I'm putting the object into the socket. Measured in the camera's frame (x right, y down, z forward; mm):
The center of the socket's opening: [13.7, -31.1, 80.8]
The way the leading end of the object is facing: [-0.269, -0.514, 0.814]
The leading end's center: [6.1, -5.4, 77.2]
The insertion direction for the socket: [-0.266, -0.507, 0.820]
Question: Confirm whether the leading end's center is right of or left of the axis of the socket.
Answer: left
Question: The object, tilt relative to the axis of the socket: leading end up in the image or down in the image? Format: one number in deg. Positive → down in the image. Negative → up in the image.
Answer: -1
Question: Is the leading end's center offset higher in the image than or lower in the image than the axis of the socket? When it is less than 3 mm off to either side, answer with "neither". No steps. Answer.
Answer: lower
